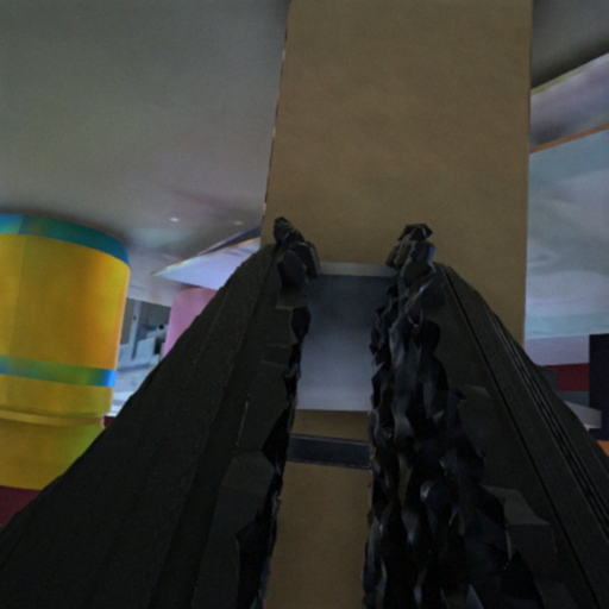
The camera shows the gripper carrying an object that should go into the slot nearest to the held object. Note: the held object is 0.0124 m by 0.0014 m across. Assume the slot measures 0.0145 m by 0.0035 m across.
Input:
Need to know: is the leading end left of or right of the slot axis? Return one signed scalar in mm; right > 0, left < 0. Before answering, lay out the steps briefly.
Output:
Leading end at (324, 405), slot at (329, 451)
Gap along the axis ≈ 15.0 mm
Pushed straight in, it lands at (321, 412)
Its miss has a component of 8.0 px left
Scale that way ≈ 6.54 px/mm
Offset = 8.0 / 6.54 = 1.2 mm
Final answer: -1.2
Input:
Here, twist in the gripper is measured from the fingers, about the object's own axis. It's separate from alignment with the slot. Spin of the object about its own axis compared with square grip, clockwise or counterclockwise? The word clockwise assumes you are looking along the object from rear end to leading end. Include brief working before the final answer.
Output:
Across its leading end, its midline runs from (276, 404) to (371, 406)
Square in the fingers, that would run from (277, 399) to (371, 410)
So it's rolled about 6° counterclockwise
Final answer: Counterclockwise
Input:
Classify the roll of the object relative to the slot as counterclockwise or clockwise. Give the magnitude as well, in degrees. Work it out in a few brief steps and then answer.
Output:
Across its leading end, its midline runs from (276, 404) to (371, 406)
Matched to the slot, that would run from (277, 400) to (371, 410)
So it's rolled about 5° counterclockwise
Final answer: 5° counterclockwise
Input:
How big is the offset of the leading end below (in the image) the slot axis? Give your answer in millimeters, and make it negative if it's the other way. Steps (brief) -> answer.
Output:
Leading end at (324, 405), slot at (329, 451)
Gap along the axis ≈ 15.0 mm
Pushed straight in, it lands at (321, 412)
Its miss has a component of 38.5 px up in the image
Scale that way ≈ 6.66 px/mm
Offset = 38.5 / 6.66 = 5.8 mm
Final answer: -5.8
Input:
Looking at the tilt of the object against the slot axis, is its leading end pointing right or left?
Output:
Left
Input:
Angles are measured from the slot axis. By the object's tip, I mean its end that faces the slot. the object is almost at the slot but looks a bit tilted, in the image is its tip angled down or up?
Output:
its tip is angled down.
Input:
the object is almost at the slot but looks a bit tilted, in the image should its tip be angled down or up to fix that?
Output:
its tip should be angled up.
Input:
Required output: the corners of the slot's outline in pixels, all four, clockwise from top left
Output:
(283, 434), (378, 444), (376, 468), (280, 458)
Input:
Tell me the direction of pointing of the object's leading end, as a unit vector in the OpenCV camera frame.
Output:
[-0.06, 0.53, 0.85]
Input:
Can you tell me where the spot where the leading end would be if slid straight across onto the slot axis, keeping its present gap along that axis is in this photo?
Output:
(333, 450)
